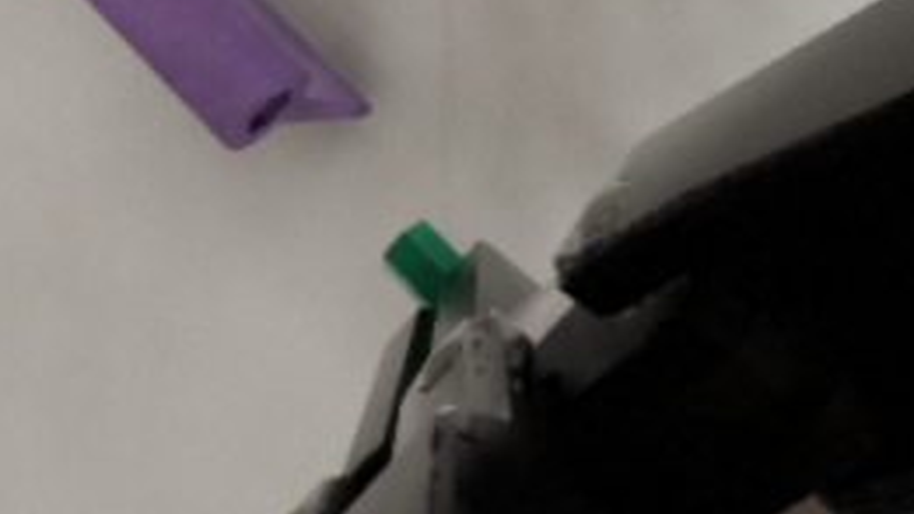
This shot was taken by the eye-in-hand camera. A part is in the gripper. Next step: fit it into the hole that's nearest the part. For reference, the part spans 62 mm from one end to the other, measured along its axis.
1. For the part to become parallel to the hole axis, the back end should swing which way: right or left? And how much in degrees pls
0 degrees

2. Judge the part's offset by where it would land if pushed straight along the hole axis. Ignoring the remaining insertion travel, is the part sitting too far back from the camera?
No.
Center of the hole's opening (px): (270, 111)
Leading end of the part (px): (401, 241)
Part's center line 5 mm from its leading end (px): (428, 269)
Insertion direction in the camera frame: [-0.70, -0.69, 0.19]
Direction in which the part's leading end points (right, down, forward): [-0.69, -0.65, 0.31]
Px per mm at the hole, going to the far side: 2.0
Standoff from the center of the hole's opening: 27.2 mm
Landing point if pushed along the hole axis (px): (261, 96)
